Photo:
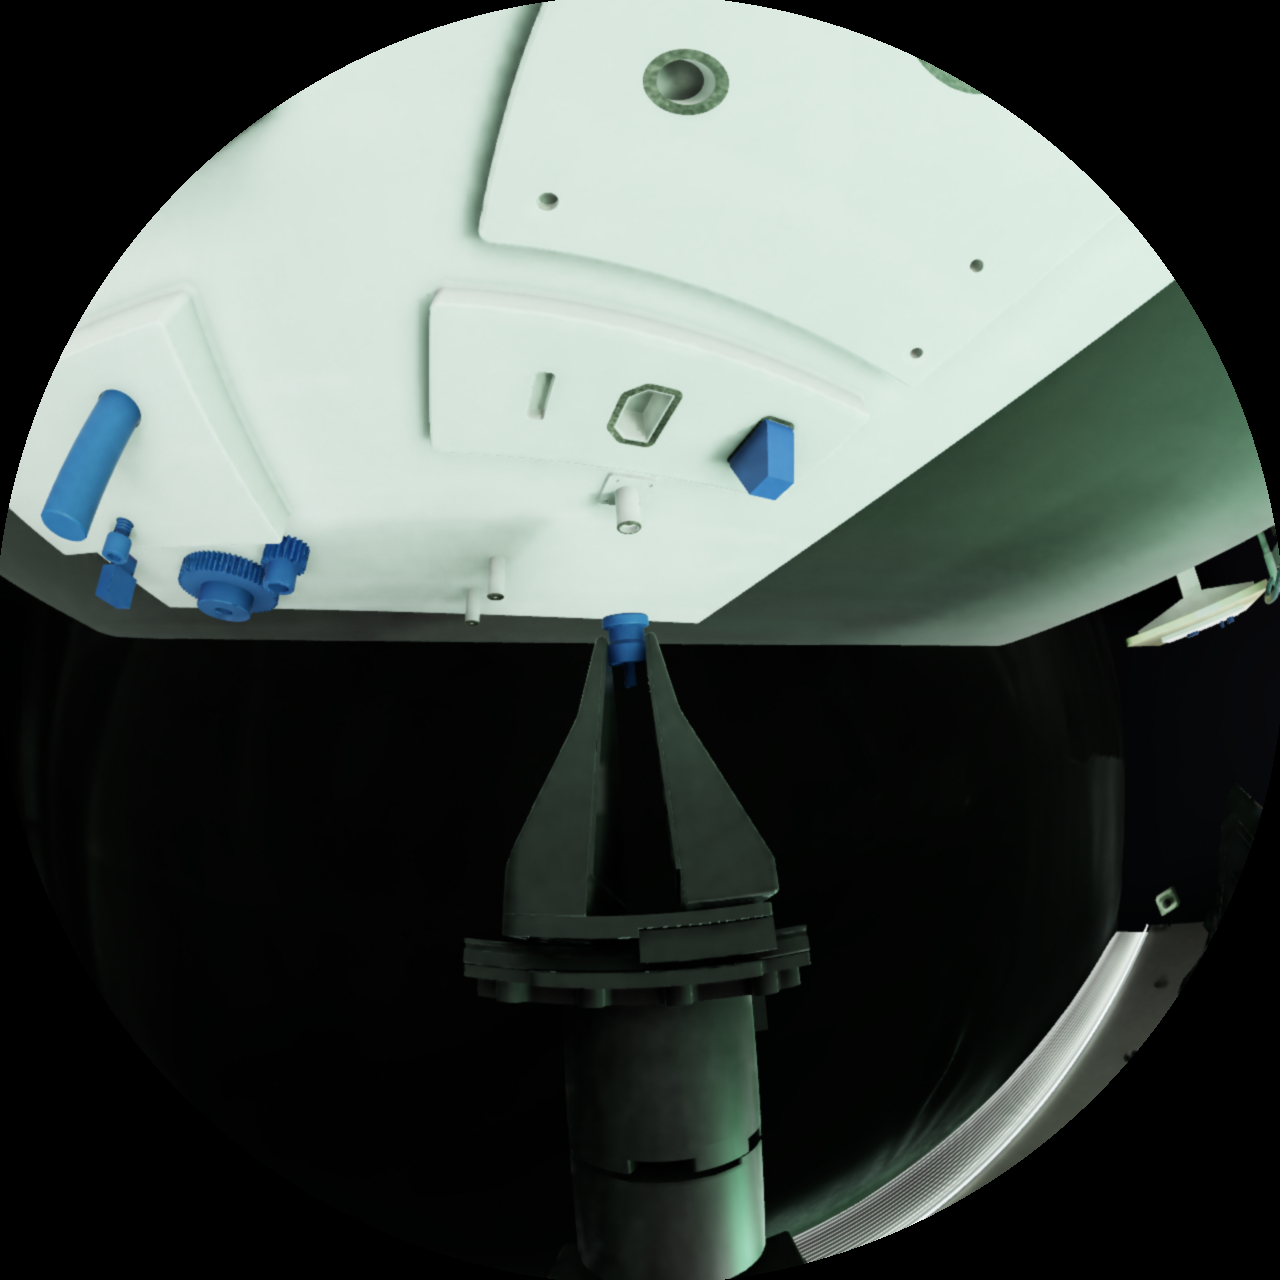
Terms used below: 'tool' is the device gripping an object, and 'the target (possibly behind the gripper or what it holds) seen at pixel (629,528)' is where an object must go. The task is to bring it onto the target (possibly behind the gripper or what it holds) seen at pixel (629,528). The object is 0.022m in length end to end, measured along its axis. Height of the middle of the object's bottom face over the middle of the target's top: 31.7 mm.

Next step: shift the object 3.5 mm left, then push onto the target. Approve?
No. That move goes the wrong way. Tilt the object's back end 8 degrees towards the camera, pivoting on its leading end. Move the object 3.5 mm right. Then slide it straight on.

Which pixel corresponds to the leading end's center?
(624, 616)

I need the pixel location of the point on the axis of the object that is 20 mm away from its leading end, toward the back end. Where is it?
(630, 680)

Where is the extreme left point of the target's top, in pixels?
(616, 529)

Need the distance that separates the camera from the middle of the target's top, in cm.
15.3 cm

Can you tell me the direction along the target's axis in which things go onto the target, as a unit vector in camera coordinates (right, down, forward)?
[-0.08, -0.96, 0.27]

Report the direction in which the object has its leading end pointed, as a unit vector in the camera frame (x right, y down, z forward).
[-0.09, -0.99, 0.14]

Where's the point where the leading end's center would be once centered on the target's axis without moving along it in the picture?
(636, 616)

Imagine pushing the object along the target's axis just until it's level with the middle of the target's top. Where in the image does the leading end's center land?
(618, 528)
